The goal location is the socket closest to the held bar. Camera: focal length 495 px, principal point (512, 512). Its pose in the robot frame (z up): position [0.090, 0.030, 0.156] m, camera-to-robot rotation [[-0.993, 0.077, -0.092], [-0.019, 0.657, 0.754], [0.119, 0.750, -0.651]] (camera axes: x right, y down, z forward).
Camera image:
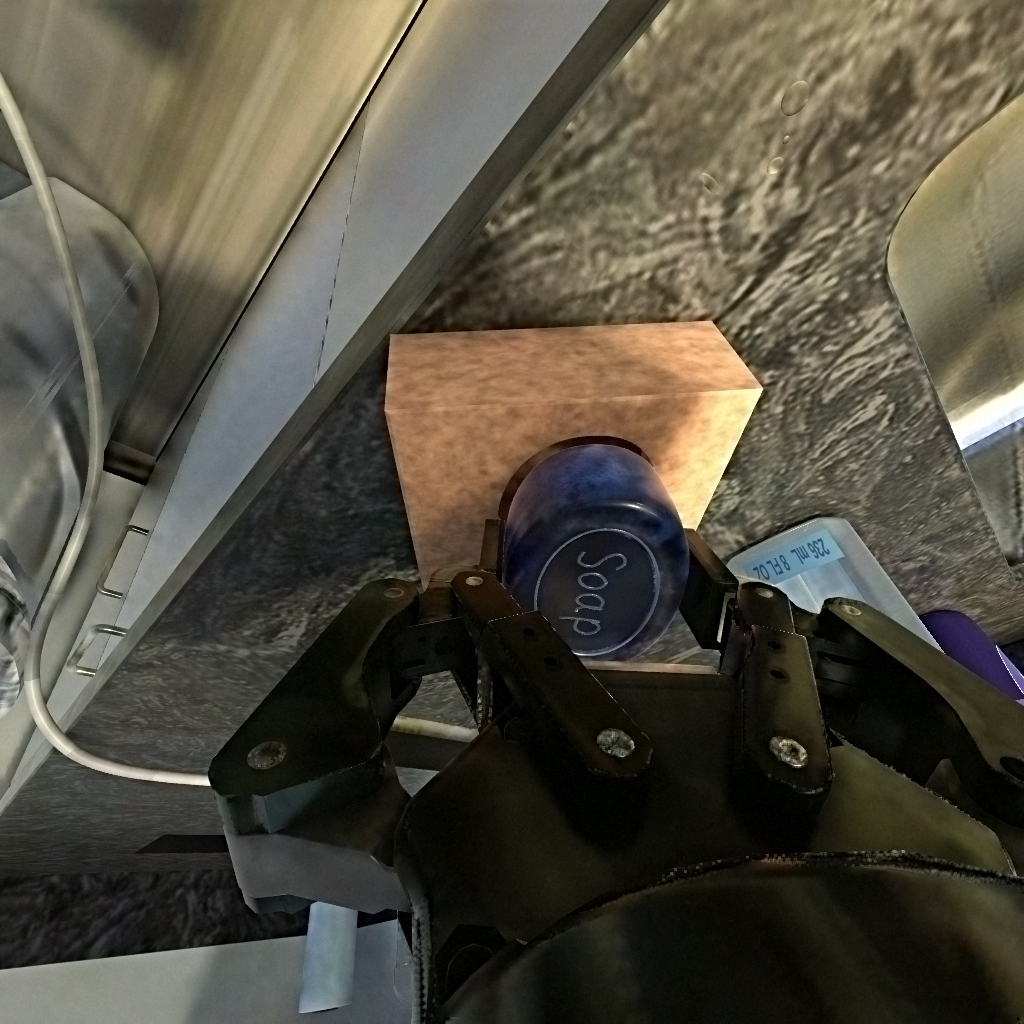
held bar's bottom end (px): (584, 536)
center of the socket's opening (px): (575, 516)
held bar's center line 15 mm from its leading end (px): (589, 566)
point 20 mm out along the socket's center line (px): (587, 560)
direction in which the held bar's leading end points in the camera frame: [0.00, -0.60, 0.80]
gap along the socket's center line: 13.5 mm
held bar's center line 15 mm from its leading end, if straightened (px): (594, 572)
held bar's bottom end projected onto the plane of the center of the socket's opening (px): (576, 506)

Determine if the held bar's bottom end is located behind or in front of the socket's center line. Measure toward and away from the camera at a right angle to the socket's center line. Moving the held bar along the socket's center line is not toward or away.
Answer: in front

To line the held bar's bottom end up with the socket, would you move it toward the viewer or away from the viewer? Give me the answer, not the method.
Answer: away

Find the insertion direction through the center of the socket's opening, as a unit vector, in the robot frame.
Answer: [0.00, 0.00, -1.00]

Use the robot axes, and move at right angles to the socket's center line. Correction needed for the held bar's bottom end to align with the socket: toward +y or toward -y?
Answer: +y

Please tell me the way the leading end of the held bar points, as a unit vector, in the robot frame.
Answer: [-0.12, 0.21, -0.97]

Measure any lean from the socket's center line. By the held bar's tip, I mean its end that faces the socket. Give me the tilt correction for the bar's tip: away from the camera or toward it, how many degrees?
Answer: Toward the camera, 14°

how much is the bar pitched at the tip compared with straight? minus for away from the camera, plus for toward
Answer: -14°
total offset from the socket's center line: 5.4 mm
